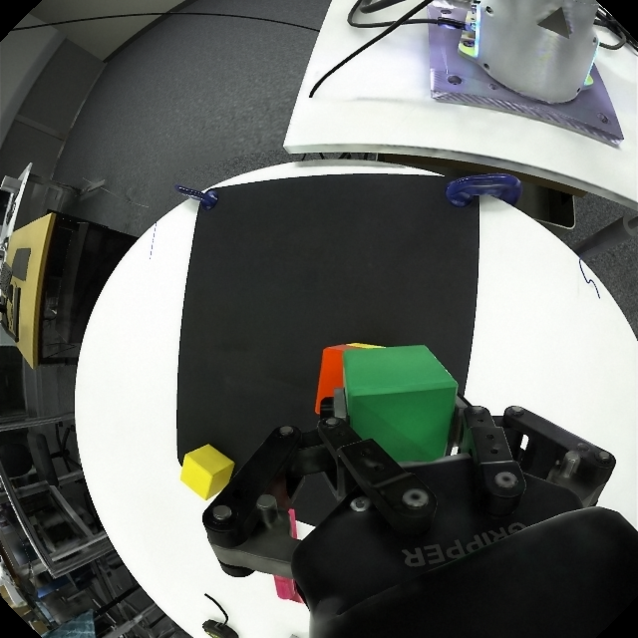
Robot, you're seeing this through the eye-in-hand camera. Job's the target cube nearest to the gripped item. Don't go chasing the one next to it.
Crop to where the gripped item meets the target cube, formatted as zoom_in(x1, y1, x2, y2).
zoom_in(270, 260, 490, 480)
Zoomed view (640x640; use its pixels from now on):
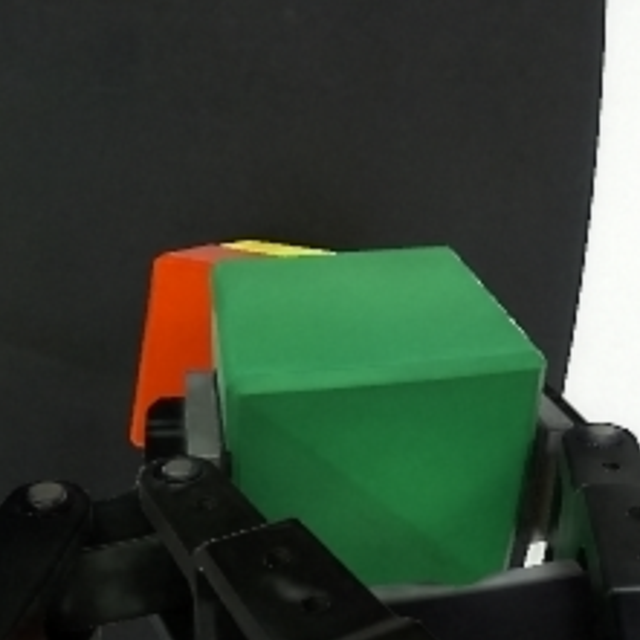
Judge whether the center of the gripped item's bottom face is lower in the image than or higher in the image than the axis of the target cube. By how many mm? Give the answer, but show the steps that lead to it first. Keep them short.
Leading end at [331, 360], target cube at [236, 372]
Gap along the axis ≈ 20.0 mm
Pushed straight on, it lands at [342, 344]
Its miss has a component of 31.0 px toward the top of the picture
Scale that way ≈ 4.18 px/mm
Offset = 31.0 / 4.18 = 7.4 mm
Answer: 7.4 mm higher
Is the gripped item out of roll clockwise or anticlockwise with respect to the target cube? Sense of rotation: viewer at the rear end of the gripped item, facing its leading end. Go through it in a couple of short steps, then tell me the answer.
Across its leading end, its midline runs from [214, 367] to [443, 350]
Matched to the target cube, that would run from [214, 353] to [441, 364]
So it's rolled about 8° anticlockwise
Answer: anticlockwise
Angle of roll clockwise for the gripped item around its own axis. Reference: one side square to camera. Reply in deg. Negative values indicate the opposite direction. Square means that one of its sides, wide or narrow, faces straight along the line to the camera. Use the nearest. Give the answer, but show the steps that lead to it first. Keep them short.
Across its leading end, its midline runs from [214, 367] to [443, 350]
Square to the camera, that would run from [221, 402] to [440, 315]
So it's rolled about 20° clockwise
Answer: 20
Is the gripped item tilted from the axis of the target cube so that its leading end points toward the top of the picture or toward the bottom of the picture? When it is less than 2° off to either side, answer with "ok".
up
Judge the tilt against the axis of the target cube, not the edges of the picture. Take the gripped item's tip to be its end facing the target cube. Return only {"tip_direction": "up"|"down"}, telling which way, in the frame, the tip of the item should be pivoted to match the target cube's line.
{"tip_direction": "down"}
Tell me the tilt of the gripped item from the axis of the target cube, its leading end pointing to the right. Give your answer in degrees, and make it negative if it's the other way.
-18
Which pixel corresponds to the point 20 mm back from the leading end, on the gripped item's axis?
[350, 410]
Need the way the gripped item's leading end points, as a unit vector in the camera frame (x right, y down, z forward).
[0.02, -0.27, 0.96]
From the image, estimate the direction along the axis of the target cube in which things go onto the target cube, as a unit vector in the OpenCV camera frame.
[0.34, 0.04, 0.94]
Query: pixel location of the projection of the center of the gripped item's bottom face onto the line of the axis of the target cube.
[215, 389]
